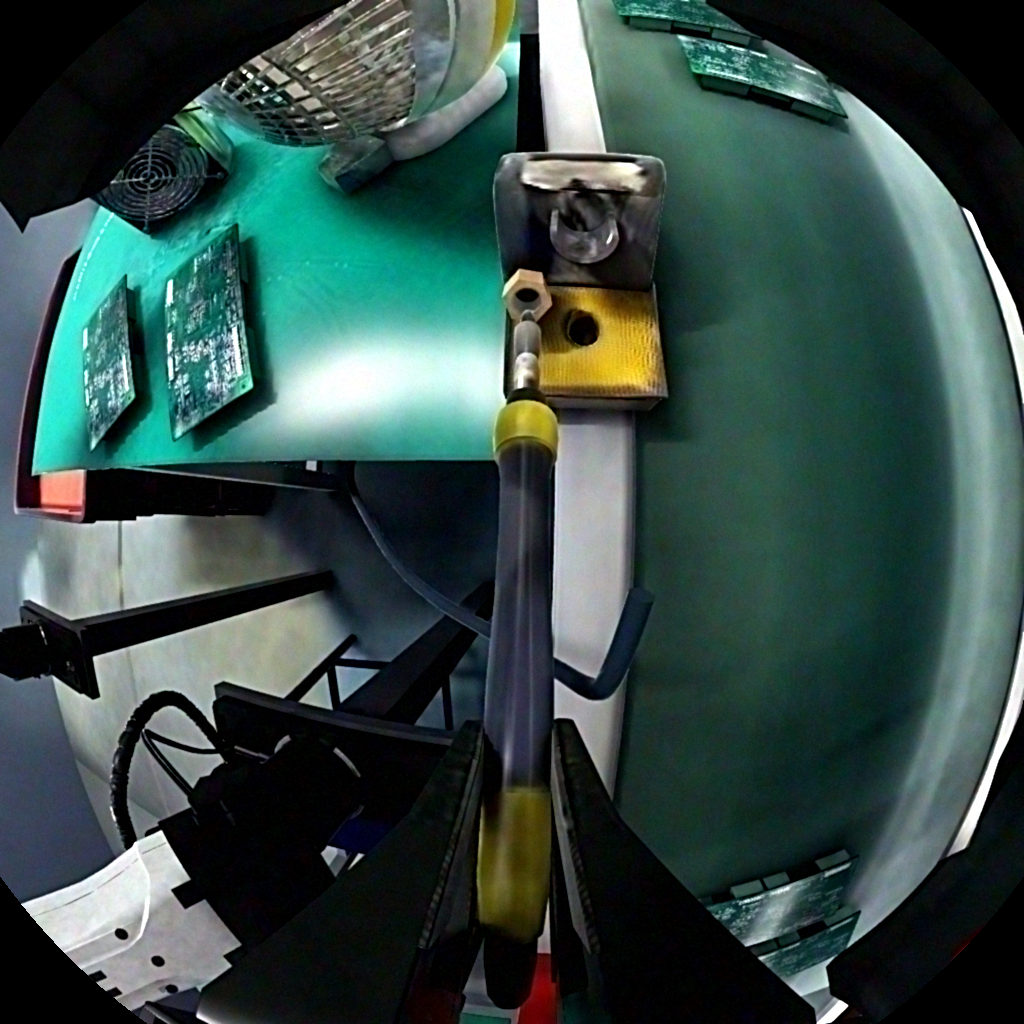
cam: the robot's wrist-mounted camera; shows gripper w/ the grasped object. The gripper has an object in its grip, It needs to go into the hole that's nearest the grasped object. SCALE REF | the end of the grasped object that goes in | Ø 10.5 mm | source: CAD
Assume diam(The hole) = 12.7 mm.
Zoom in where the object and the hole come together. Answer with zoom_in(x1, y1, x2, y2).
zoom_in(470, 270, 580, 380)
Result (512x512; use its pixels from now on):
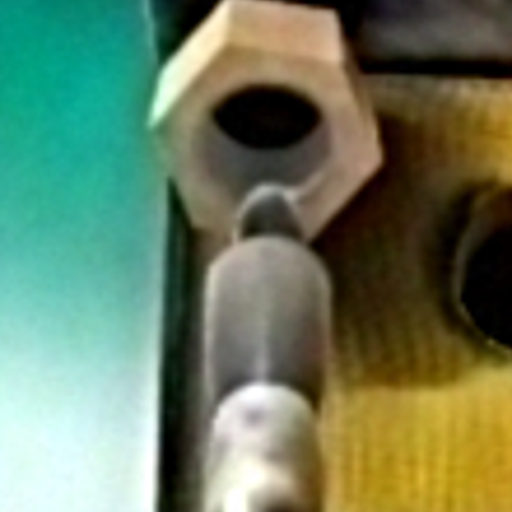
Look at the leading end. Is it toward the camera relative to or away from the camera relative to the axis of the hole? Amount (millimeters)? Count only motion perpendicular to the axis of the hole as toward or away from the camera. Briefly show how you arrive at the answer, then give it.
Leading end at (269,192), hole at (266,145)
Gap along the axis ≈ 7.6 mm
Pushed straight in, it lands at (270,170)
Its miss has a component of 25.0 px away from the camera
Scale that way ≈ 9.66 px/mm
Offset = 25.0 / 9.66 = 2.6 mm
Final answer: away, 2.6 mm
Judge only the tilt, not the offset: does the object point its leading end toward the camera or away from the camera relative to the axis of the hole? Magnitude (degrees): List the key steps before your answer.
If it were straight, the object would be seen about 17° from end-on
It's seen about 31° from end-on
Its rear end leans 31 - 17 = 14° away from the camera, so its leading end points toward the camera
Final answer: toward, 14 degrees
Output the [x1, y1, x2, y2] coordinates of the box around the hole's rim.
[200, 83, 332, 205]
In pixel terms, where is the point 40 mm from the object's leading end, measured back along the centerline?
(266,448)
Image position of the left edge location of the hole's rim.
(199,143)
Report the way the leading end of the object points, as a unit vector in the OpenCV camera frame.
[0.03, -0.84, 0.54]
